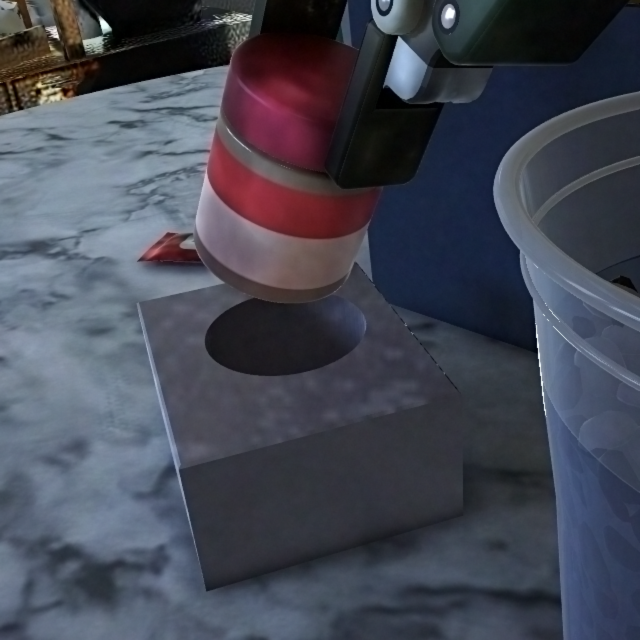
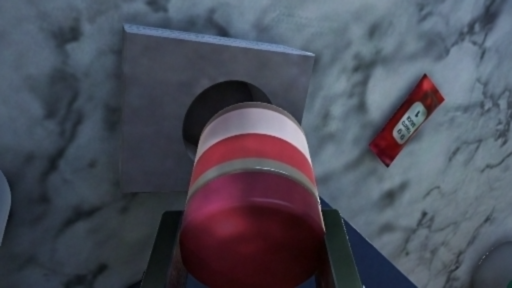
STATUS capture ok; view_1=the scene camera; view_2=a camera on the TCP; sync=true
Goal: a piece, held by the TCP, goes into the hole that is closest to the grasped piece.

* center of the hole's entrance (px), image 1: (285, 329)
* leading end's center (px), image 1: (271, 253)
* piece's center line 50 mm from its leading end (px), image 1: (319, 90)
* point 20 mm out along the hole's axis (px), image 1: (277, 267)
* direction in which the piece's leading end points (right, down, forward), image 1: [-0.26, 0.71, 0.65]
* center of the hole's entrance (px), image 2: (231, 129)
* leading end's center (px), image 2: (252, 146)
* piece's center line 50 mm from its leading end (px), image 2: (252, 244)
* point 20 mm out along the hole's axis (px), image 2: (245, 144)
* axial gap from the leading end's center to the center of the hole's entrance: 23.6 mm
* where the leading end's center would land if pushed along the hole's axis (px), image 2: (235, 128)
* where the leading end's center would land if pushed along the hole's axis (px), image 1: (281, 326)

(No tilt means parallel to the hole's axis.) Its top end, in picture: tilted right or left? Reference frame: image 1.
right

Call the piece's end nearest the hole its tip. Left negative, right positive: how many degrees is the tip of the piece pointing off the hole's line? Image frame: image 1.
-19°

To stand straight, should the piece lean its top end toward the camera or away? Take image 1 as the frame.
away

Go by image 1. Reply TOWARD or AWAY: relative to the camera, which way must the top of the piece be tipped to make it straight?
AWAY

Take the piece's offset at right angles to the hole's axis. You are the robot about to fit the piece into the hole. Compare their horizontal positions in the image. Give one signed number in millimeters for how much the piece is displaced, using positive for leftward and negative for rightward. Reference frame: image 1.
+0.9 mm

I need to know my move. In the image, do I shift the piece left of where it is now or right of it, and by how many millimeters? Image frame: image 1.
Right of it, 0.9 mm

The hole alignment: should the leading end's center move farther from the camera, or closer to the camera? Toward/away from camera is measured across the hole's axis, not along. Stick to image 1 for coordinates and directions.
closer

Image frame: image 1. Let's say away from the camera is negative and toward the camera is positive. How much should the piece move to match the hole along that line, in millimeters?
+2.0 mm
